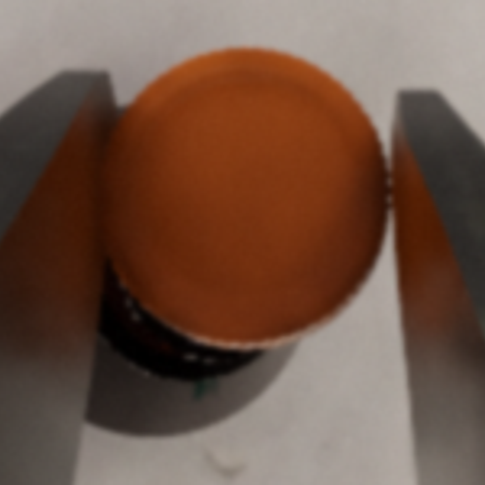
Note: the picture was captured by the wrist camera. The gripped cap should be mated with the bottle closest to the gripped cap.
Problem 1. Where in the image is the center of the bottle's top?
x=222, y=253
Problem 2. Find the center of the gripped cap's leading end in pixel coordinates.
x=249, y=205
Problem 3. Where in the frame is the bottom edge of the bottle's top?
x=220, y=361
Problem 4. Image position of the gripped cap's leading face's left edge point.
x=112, y=206
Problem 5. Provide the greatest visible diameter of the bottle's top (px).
211 px
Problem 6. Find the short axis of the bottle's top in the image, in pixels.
198 px
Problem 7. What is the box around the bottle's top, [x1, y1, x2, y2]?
[121, 151, 319, 360]
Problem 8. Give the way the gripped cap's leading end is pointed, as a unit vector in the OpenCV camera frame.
[-0.01, 0.30, 0.96]
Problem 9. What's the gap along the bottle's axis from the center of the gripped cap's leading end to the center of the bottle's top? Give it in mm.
Can't tell exactly from nearly end-on: probably 10 to 29 mm. A look from the side would help.
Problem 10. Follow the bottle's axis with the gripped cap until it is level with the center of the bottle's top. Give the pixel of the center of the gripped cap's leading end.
x=209, y=216
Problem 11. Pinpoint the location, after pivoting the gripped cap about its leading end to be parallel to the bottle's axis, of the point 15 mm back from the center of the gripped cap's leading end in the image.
x=289, y=194
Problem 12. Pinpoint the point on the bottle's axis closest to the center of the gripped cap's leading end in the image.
x=264, y=246
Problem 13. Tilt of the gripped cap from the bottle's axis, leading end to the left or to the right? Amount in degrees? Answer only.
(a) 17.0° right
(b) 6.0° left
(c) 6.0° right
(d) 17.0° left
a
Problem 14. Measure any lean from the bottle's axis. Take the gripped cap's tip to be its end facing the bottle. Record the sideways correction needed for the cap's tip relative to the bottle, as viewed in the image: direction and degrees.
Left, 17.0°
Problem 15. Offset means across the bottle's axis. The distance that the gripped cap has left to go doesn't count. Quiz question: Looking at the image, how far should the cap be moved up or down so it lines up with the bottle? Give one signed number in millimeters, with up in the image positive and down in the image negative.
-4 mm
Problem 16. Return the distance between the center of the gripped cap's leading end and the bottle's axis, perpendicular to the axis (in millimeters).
5 mm
